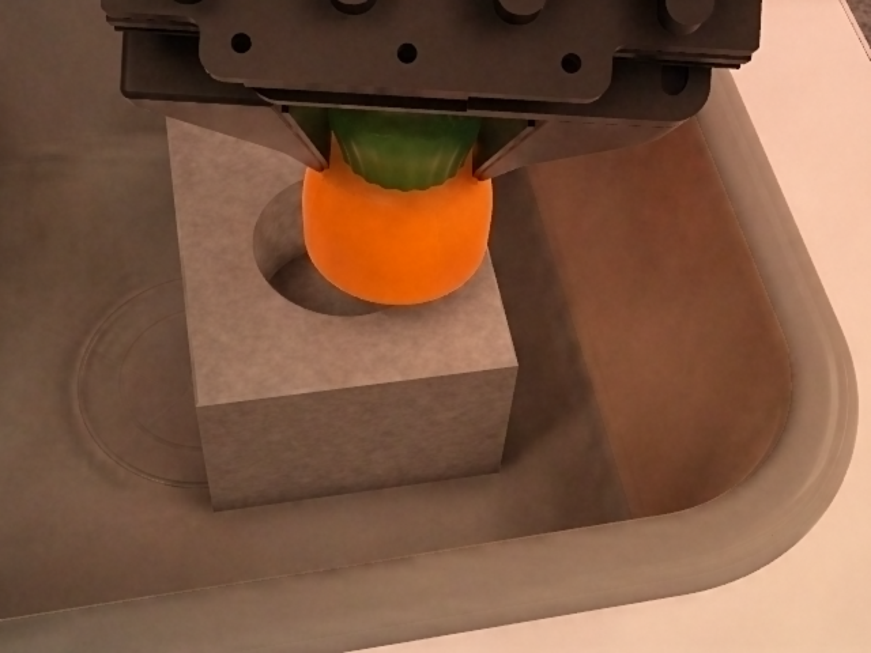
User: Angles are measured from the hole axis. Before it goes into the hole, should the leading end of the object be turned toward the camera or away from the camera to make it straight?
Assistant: away
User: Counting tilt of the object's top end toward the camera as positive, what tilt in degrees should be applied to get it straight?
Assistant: 5°
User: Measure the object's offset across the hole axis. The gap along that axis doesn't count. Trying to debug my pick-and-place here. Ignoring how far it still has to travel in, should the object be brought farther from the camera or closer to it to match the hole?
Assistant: Farther
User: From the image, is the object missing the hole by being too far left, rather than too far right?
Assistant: No
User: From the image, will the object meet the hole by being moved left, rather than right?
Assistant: Yes
